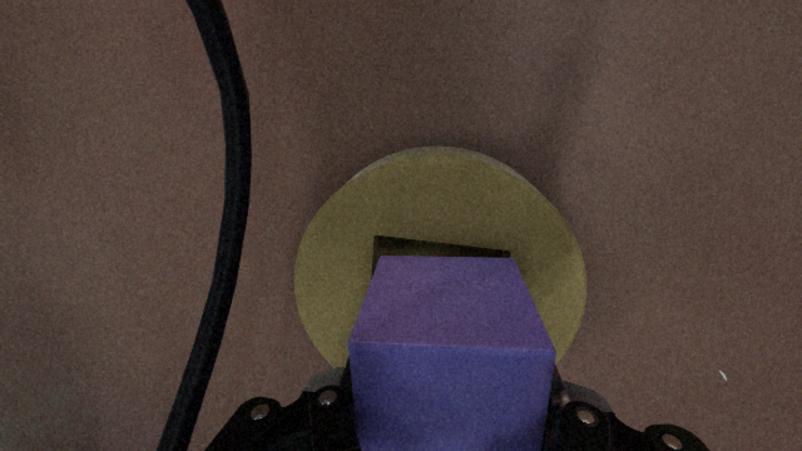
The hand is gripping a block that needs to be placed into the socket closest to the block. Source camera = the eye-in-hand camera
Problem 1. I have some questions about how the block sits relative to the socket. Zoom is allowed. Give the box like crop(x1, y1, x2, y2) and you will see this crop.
crop(290, 121, 620, 451)
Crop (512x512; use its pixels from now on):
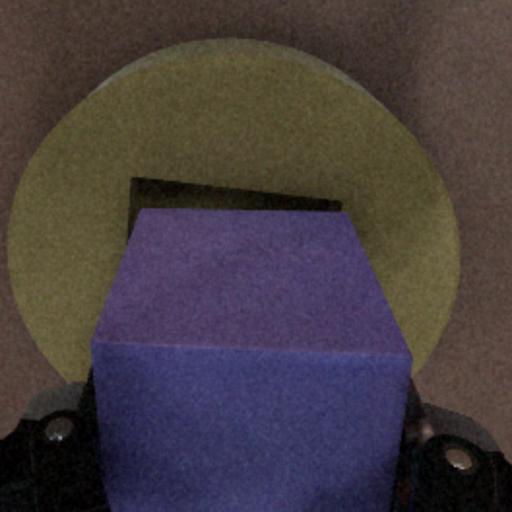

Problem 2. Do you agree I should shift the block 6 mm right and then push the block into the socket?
Not yet. That move goes the wrong way. Turn the block 6.5° clockwise, as seen from its tail end. Shift the block 6 mm left. Then guide it straight in.

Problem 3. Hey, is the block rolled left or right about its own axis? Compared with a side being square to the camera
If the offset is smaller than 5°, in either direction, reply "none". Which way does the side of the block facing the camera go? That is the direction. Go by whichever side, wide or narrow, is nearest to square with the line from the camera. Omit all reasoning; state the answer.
none
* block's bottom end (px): (240, 297)
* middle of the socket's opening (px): (223, 280)
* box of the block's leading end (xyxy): [140, 206, 347, 380]
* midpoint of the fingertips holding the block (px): (240, 330)
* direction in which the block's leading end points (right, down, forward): [0.11, -0.35, 0.93]
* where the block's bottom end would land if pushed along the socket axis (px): (240, 281)
